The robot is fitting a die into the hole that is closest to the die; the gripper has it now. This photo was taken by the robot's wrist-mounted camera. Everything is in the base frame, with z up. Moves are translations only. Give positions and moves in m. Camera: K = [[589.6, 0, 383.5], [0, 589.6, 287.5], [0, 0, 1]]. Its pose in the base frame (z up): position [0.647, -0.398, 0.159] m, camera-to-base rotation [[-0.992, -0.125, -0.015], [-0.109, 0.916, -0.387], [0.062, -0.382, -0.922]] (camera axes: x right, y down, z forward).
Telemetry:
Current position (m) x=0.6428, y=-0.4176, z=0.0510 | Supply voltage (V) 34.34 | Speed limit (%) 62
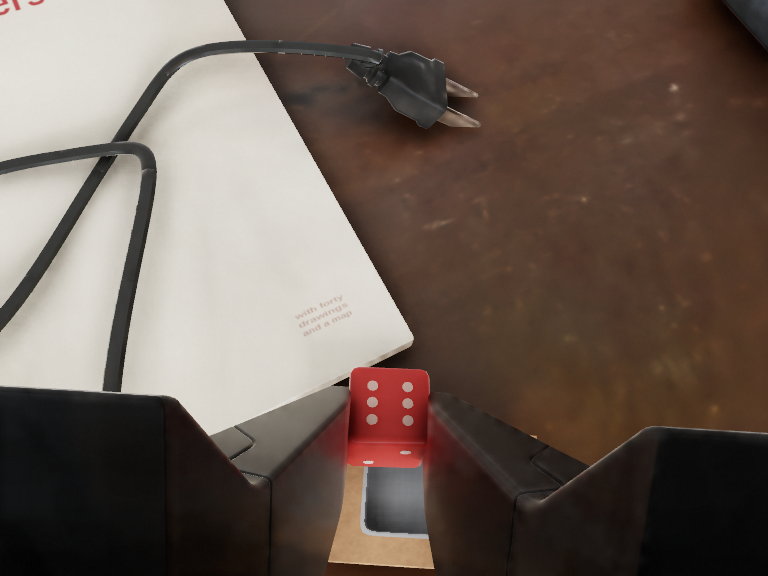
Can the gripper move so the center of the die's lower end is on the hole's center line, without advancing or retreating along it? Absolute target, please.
x=0.6359, y=-0.4089, z=0.0510
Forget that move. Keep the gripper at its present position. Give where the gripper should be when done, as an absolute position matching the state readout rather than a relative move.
x=0.6428, y=-0.4176, z=0.0510
